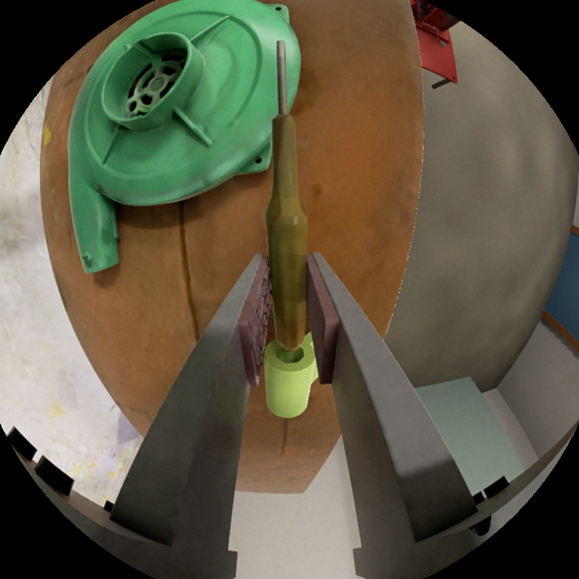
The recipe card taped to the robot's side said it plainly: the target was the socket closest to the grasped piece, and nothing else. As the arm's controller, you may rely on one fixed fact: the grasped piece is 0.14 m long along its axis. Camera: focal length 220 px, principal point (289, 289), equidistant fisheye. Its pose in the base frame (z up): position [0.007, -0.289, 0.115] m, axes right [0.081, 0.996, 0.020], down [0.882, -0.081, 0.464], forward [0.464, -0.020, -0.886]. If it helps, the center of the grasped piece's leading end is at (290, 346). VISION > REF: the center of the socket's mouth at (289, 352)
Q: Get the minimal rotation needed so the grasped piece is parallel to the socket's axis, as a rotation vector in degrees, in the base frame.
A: [-1, -5, -4]
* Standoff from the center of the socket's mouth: 8.1 mm
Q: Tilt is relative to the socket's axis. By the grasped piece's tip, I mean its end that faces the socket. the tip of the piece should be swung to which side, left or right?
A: left
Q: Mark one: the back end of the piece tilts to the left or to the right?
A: left
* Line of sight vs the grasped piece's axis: 43°
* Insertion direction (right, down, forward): [-0.04, 0.89, 0.46]
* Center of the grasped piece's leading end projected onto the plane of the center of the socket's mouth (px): (289, 357)
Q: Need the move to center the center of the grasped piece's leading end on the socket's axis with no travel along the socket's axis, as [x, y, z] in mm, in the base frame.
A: [0.0, 0.0, -3.7]
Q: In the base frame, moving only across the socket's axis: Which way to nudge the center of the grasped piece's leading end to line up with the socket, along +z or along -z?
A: -z
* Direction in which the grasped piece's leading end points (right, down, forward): [0.03, 0.84, 0.54]
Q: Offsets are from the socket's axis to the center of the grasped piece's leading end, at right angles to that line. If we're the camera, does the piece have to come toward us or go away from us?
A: away from us
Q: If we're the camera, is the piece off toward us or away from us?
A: toward us
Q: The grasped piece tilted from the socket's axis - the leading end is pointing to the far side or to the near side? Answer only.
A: Far side
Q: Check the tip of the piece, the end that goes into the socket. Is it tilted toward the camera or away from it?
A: Away from it
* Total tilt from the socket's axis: 6°
